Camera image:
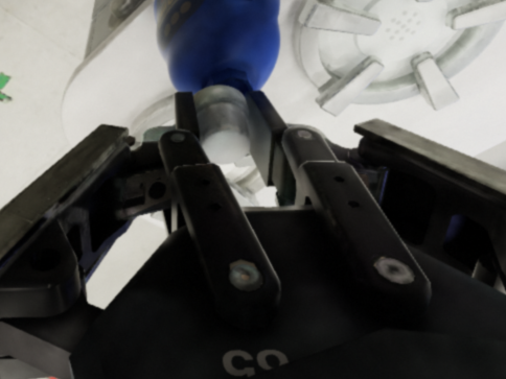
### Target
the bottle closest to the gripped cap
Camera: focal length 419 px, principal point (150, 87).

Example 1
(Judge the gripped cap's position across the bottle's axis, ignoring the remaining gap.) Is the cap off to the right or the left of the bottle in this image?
The left
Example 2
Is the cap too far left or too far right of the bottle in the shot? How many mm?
Left, 6.9 mm
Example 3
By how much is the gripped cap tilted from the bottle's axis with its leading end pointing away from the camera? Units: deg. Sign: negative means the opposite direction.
0
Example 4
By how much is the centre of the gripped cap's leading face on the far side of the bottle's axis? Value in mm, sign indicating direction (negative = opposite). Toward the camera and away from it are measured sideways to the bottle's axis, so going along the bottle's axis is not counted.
2.1
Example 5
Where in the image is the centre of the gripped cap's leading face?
(216, 107)
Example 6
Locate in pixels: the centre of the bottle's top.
(230, 96)
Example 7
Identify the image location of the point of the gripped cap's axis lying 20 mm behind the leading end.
(224, 141)
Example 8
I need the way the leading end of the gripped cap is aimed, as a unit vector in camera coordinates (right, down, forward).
[-0.02, -0.60, 0.80]
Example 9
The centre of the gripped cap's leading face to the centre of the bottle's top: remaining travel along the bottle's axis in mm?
2.4 mm
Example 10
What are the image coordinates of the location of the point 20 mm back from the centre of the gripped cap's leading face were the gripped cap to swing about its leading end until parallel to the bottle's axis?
(223, 141)
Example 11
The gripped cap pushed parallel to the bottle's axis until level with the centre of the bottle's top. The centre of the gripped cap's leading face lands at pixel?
(215, 103)
